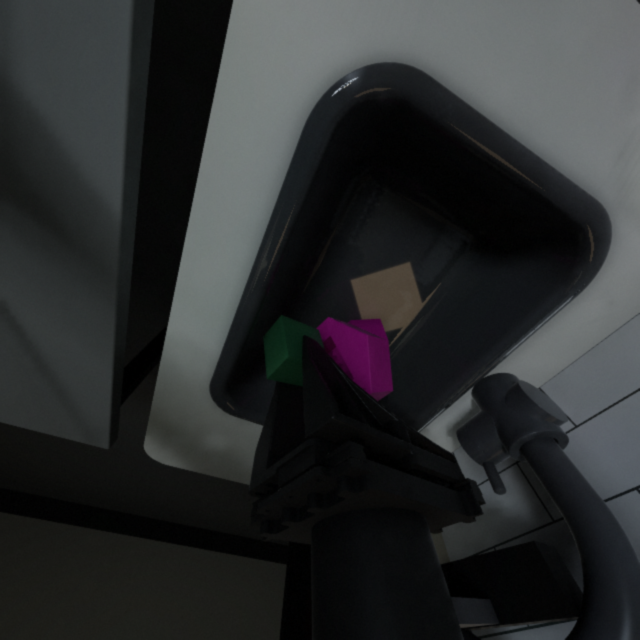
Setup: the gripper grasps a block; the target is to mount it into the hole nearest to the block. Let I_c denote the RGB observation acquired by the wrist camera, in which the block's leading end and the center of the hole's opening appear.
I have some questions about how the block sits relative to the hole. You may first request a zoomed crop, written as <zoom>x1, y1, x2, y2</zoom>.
<zoom>270, 270, 420, 420</zoom>
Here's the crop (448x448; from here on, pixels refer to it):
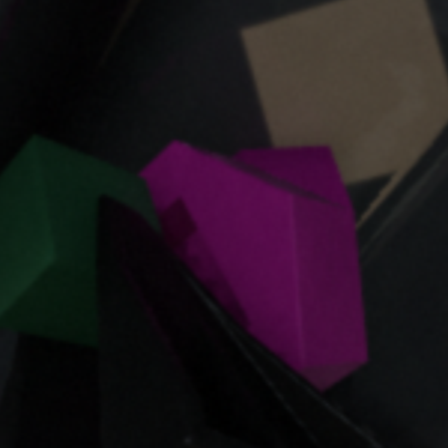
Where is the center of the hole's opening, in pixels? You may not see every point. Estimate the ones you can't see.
(177, 287)
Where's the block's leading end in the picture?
(131, 262)
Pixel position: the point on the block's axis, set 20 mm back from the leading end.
(69, 243)
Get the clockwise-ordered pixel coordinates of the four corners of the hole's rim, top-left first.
(115, 254), (180, 196), (251, 325), (175, 382)
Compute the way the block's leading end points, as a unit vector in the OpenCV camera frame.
[0.76, 0.32, 0.57]
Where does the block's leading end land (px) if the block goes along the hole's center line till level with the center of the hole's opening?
(148, 263)
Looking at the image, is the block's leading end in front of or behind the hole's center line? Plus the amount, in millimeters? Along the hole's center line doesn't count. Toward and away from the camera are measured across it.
10.5 mm behind
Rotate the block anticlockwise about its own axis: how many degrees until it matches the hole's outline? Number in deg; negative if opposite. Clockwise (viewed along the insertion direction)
1
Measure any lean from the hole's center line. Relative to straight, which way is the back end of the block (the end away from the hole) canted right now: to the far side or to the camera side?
Far side
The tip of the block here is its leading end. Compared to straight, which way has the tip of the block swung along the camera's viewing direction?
Toward the camera
